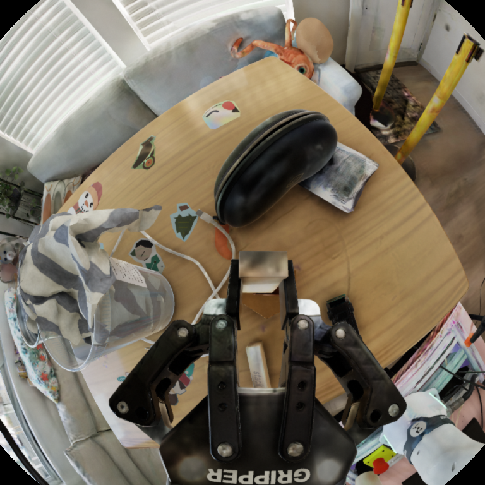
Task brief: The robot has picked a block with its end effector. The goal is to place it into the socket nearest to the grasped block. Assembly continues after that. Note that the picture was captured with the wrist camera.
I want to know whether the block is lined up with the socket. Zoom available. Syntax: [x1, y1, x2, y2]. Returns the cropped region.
[170, 200, 310, 340]
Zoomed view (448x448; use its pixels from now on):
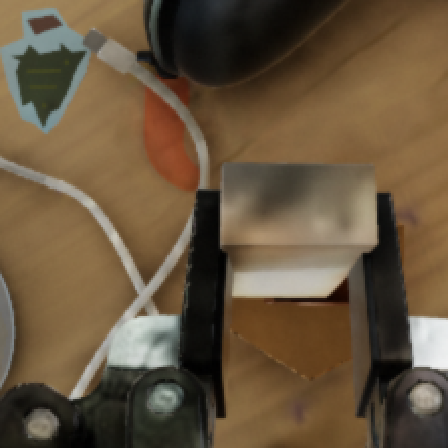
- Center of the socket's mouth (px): (312, 277)
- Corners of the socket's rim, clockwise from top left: (265, 249), (360, 250), (359, 306), (264, 304)
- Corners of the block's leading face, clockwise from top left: (231, 244), (327, 245), (328, 297), (230, 297)
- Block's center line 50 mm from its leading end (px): (290, 234)
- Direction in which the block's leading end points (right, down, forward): [0.02, 0.34, 0.94]
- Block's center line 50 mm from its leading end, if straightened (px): (240, 272)
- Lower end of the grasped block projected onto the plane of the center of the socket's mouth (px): (288, 271)
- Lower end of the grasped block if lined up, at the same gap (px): (305, 278)
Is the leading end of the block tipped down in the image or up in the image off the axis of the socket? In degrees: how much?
Down, 9 deg
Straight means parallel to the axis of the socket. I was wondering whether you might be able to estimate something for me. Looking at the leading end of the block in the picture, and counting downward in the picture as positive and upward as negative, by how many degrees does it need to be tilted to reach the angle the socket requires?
-9°
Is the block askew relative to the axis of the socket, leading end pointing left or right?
Left
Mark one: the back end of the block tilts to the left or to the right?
right
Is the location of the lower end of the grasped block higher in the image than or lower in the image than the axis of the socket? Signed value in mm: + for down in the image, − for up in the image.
-2.0
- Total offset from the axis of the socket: 7.3 mm
